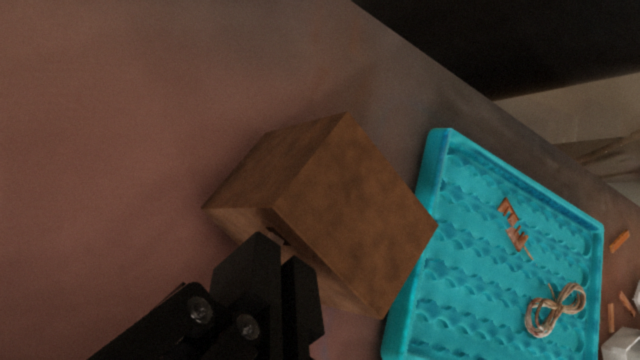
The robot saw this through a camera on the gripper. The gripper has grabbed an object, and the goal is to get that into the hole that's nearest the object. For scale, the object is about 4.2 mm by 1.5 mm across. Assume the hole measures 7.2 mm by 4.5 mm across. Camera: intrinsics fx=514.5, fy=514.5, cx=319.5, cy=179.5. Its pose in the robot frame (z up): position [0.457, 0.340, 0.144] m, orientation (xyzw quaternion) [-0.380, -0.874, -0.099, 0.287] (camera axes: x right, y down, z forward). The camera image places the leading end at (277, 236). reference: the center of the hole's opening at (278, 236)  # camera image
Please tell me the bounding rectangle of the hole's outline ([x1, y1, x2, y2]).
[264, 226, 291, 246]
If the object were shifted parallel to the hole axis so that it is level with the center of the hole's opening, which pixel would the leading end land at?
(279, 232)
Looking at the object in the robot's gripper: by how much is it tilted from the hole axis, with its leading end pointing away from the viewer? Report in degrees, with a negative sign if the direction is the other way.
-1
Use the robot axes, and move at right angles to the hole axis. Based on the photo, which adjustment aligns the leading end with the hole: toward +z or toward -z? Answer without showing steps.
-z
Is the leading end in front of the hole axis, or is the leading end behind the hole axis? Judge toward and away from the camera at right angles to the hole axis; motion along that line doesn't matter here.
In front
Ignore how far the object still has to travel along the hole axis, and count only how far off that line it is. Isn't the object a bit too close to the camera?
Yes
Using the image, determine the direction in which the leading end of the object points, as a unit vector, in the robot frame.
[-0.99, -0.13, -0.04]
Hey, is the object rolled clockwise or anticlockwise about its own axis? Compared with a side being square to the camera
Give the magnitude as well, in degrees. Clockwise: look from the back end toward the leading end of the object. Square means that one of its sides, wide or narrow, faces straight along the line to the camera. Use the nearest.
Clockwise, 17°
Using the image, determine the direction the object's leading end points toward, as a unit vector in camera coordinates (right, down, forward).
[0.44, -0.80, 0.41]
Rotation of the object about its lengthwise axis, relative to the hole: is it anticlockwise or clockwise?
Anticlockwise
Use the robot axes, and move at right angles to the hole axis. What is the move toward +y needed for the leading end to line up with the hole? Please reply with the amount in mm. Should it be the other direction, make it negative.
2
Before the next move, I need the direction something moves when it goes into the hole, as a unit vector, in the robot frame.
[-1.00, 0.00, 0.00]
